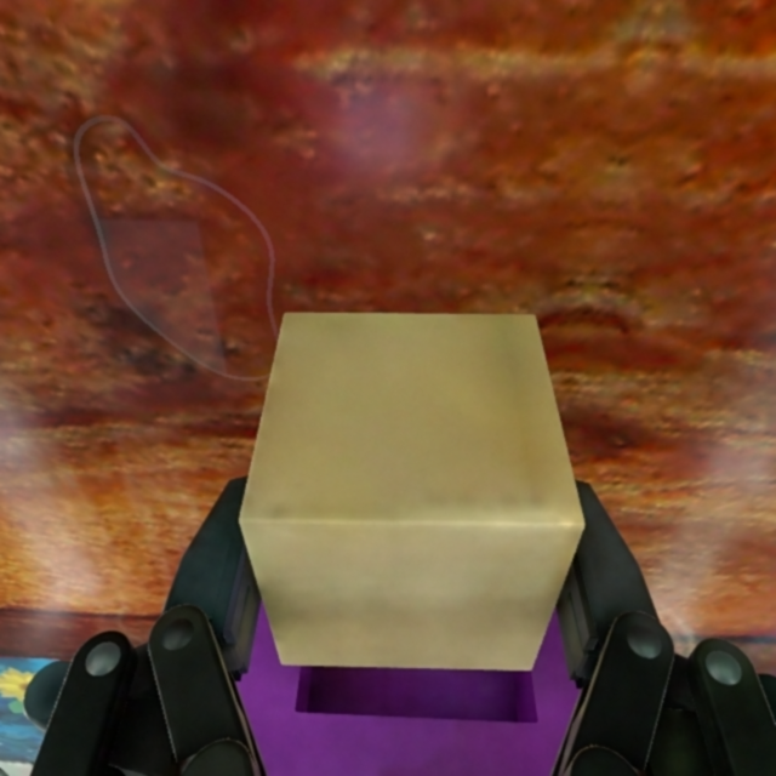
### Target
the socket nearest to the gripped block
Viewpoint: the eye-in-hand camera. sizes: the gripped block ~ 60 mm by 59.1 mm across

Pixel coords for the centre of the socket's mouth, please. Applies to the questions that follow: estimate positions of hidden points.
(415, 607)
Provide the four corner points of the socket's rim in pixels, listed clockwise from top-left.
(321, 517), (511, 525), (538, 723), (293, 712)
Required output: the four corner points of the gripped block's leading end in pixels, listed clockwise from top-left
(307, 470), (504, 473), (532, 671), (279, 666)
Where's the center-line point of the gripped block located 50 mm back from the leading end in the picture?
(409, 434)
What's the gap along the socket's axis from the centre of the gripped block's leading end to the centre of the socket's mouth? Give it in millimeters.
24.7 mm
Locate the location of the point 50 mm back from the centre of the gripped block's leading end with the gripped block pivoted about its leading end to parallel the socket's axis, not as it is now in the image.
(413, 425)
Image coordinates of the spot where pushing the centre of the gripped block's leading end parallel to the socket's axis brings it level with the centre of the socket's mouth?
(402, 607)
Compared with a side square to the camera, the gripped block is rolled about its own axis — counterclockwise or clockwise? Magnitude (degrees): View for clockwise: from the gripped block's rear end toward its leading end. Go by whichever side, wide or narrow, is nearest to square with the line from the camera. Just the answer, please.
Counterclockwise, 1 degree
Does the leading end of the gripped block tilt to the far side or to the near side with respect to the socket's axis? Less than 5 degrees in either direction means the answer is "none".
none
